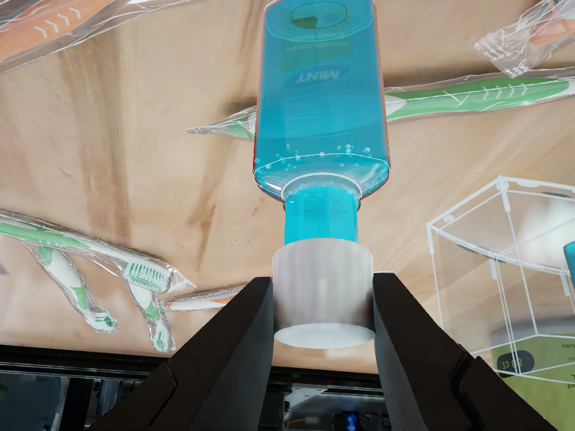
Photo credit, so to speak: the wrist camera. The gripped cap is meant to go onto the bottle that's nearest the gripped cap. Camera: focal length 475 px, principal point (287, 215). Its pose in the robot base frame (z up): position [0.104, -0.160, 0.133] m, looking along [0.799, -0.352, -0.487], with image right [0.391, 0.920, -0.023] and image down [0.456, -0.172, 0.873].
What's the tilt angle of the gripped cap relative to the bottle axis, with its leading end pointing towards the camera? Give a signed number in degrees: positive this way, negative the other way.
1.1

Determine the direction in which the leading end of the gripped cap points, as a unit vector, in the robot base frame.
[-0.02, -0.01, -1.00]

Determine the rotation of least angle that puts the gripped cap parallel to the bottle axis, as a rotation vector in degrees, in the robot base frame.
[0, -1, 0]

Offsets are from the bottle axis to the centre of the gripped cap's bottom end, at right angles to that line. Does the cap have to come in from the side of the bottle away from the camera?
No

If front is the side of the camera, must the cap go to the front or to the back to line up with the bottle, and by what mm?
To the back, 2.5 mm.

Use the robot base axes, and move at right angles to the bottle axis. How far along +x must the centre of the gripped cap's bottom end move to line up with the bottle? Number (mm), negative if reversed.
2.3
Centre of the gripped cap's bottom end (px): (322, 258)
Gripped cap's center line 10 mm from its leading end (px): (323, 300)
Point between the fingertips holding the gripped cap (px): (324, 282)
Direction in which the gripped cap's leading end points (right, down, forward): [0.01, -0.88, 0.47]
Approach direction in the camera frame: [0.02, -0.87, 0.49]
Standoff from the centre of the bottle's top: 2.4 mm
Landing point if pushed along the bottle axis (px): (322, 249)
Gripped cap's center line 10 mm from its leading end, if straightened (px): (322, 300)
